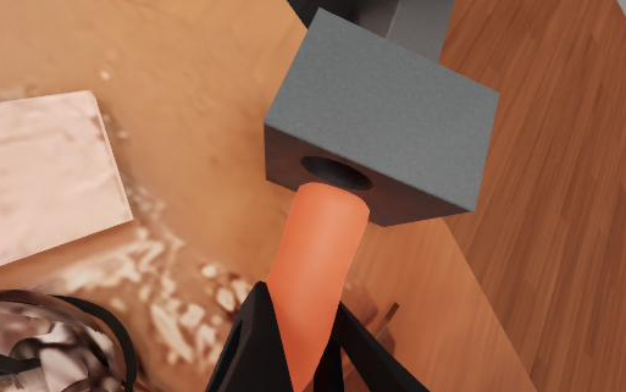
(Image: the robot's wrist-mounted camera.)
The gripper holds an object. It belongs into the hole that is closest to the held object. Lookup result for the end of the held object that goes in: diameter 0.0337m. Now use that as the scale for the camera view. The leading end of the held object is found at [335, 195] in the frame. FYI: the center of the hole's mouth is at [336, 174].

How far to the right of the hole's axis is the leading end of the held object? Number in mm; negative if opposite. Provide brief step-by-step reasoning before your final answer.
Leading end at [335, 195], hole at [336, 174]
Gap along the axis ≈ 8.7 mm
Pushed straight in, it lands at [342, 177]
Its miss has a component of 6.7 px to the right
Scale that way ≈ 2.21 px/mm
Offset = 6.7 / 2.21 = 3.0 mm
Answer: +3.0
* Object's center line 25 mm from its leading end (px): [316, 250]
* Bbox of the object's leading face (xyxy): [302, 180, 369, 208]
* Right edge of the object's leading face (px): [368, 206]
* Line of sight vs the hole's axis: 73°
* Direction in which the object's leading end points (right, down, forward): [0.32, -0.90, 0.31]
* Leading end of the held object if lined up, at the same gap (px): [329, 192]
